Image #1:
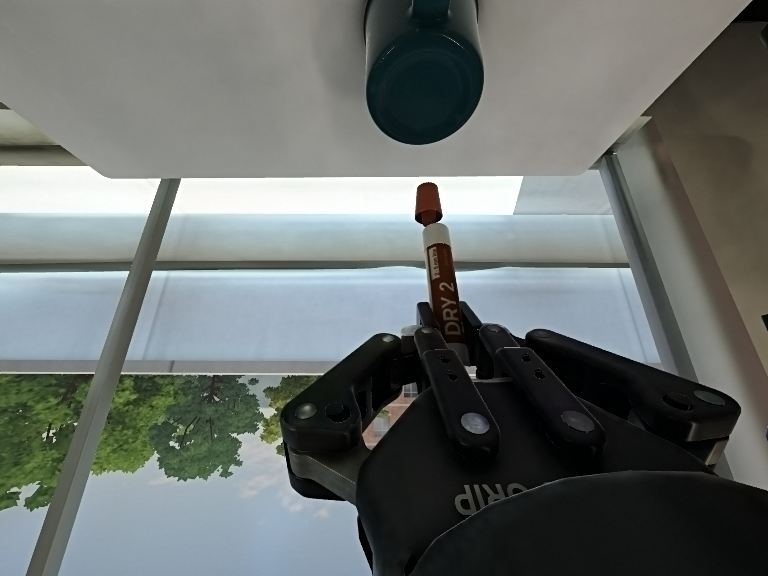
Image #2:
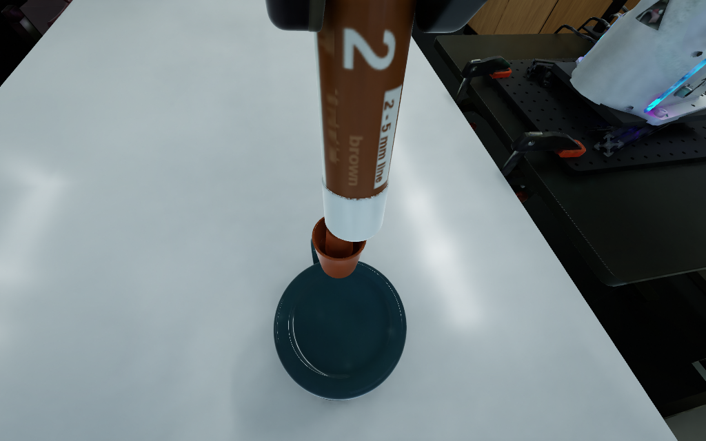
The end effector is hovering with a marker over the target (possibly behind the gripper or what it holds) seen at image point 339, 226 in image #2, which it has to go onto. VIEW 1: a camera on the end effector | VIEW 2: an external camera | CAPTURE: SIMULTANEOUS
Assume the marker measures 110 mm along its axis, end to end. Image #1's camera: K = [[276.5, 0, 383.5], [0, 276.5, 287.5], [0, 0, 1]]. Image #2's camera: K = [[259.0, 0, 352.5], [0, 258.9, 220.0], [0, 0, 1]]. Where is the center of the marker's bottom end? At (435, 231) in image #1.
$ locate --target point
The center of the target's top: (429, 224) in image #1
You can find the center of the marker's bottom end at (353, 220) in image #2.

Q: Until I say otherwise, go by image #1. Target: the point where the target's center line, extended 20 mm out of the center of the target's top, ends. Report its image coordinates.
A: (430, 251)
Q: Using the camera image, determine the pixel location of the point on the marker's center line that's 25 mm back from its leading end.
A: (439, 262)
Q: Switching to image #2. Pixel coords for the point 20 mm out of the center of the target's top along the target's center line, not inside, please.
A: (340, 187)
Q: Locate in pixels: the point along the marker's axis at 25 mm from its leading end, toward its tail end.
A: (357, 149)
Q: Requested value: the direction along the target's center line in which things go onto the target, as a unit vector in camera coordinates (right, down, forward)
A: [-0.06, 0.53, 0.84]
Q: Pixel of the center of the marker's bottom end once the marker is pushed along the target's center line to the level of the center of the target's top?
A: (352, 228)
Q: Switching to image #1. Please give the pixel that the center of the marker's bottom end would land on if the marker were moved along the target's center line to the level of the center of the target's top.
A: (434, 225)
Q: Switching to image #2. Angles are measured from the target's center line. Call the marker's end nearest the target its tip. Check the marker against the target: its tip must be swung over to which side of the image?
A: Left
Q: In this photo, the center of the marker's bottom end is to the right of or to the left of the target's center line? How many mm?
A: 4 mm right
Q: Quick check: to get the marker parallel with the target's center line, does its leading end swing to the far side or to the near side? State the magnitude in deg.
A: 11 degrees to the far side
